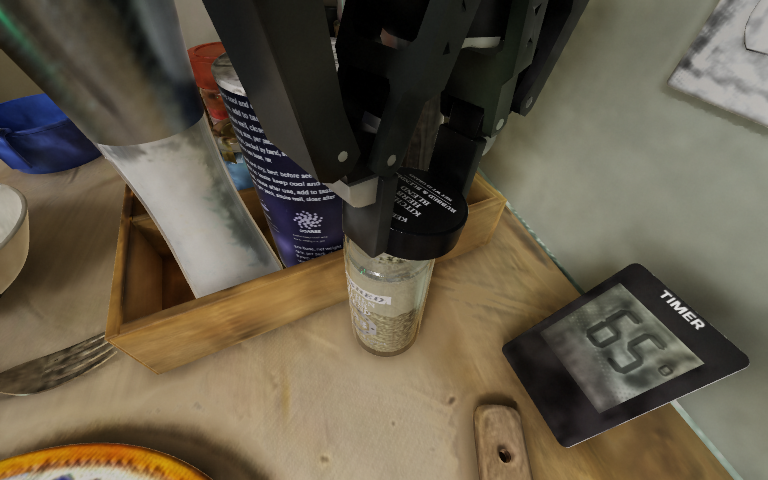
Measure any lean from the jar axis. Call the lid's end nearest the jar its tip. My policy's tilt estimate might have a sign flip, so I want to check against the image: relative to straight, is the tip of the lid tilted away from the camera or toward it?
The tip is tilted toward the camera.

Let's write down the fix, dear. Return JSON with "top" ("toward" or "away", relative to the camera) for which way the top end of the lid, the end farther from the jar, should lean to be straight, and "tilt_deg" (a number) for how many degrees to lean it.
{"top": "toward", "tilt_deg": 3}

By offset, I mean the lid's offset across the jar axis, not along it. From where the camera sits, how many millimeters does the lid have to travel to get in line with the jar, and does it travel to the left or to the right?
7.7 mm, to the left

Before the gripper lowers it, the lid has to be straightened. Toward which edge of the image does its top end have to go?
Left
